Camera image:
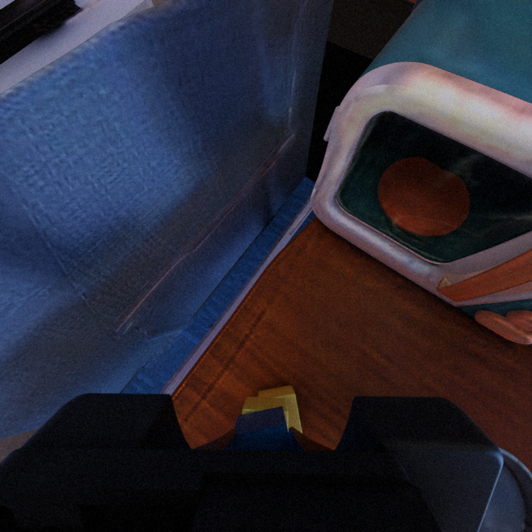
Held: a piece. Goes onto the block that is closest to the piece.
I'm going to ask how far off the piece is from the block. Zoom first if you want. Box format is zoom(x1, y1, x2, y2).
zoom(200, 350, 330, 480)
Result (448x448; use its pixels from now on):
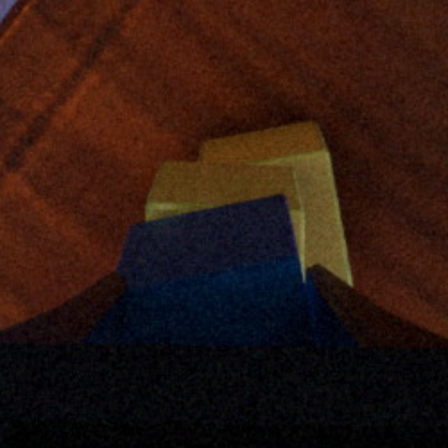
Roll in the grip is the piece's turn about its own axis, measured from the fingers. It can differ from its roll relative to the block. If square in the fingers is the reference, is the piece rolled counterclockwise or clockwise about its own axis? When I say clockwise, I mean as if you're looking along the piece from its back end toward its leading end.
Counterclockwise
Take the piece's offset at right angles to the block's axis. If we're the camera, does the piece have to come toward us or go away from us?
away from us
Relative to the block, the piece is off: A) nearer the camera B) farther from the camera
A
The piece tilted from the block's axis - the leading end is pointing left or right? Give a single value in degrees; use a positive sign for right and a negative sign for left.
-1
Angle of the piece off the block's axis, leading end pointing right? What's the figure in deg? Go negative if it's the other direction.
-1
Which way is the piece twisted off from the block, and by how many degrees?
Counterclockwise, 11°
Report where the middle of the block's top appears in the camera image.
[223, 303]
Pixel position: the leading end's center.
[221, 300]
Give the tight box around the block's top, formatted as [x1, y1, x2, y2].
[138, 203, 308, 410]
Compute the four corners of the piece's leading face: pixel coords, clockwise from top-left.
[128, 223], [285, 191], [320, 380], [154, 416]
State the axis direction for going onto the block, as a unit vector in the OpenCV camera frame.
[0.01, 0.27, 0.96]
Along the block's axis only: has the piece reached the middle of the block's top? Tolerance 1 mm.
Yes
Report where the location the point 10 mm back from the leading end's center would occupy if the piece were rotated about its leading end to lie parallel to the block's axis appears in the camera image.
[220, 327]
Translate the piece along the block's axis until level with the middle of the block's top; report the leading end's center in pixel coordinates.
[222, 299]
